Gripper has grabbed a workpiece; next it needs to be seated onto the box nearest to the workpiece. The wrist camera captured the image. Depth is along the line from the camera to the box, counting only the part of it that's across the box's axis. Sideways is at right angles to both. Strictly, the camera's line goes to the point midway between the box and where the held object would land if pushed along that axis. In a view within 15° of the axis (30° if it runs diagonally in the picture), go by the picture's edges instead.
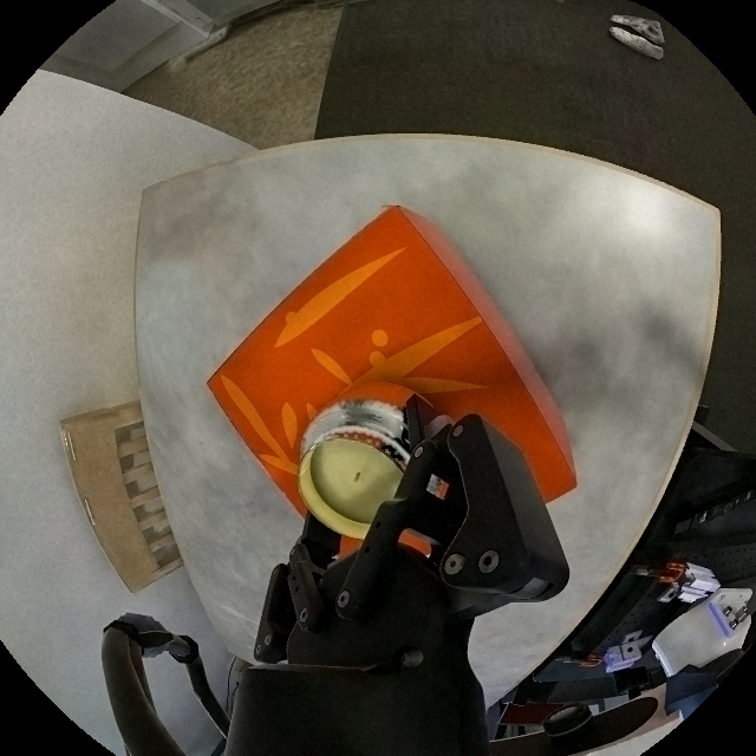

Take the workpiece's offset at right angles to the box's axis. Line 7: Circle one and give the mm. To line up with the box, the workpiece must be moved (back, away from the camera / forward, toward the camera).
Forward, toward the camera, 15.2 mm
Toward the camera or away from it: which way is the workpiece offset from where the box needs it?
Away
